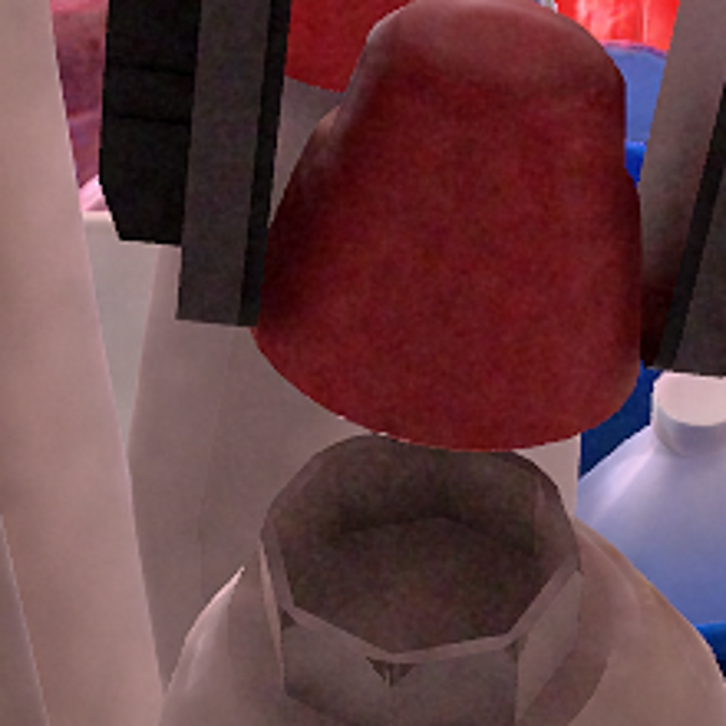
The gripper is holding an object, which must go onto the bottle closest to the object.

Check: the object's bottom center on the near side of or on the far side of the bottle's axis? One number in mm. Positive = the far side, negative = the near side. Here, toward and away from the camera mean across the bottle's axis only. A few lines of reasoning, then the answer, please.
Bottom at (442, 333), bottle at (419, 539)
Gap along the axis ≈ 10.2 mm
Pushed straight on, it lands at (443, 416)
Its miss has a component of 122.3 px to the far side
Scale that way ≈ 8.18 px/mm
Offset = 122.3 / 8.18 = 15.0 mm
Answer: 15.0
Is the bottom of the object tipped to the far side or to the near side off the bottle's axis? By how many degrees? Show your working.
If it were straight, the object would be seen about 47° from end-on
It's seen about 56° from end-on
Its rear end leans 56 - 47 = 9° to the far side, so its bottom points to the near side
Answer: Near side, 9 degrees
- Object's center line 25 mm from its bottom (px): (494, 78)
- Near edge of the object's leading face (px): (449, 458)
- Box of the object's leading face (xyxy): [243, 222, 637, 459]
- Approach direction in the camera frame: [-0.02, 0.64, 0.77]
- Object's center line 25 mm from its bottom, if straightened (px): (442, 98)
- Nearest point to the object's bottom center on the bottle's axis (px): (418, 457)
